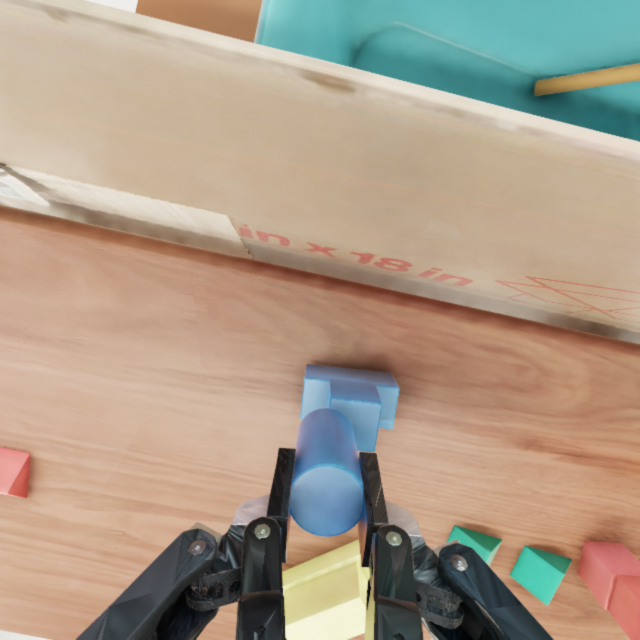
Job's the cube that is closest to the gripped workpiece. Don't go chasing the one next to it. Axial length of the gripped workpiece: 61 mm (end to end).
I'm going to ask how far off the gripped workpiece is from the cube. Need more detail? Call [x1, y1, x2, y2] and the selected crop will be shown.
[210, 320, 440, 550]
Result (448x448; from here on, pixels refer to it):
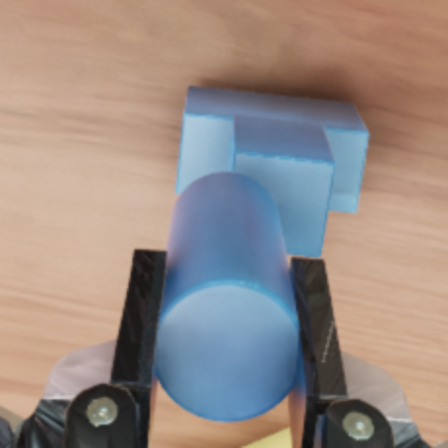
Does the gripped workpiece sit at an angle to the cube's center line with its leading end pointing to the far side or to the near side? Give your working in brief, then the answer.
Leading end at [225, 222]
50 mm back along its center line: [227, 322]
If it were straight, that would be at [225, 342]
The difference has a component of 19.0 px to the near side
At about 4.27 px/mm, that's 19.0 / 4.27 = 4.4 mm
Its rear end leans asin(4.4 / 50) = 5° that way, so its leading end points to the far side
So: Far side
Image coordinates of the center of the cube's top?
[278, 205]
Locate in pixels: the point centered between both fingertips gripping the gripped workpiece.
[226, 286]
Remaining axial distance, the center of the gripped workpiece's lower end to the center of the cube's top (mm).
5.4 mm
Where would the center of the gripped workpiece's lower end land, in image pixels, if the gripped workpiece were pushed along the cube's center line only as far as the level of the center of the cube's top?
[225, 212]
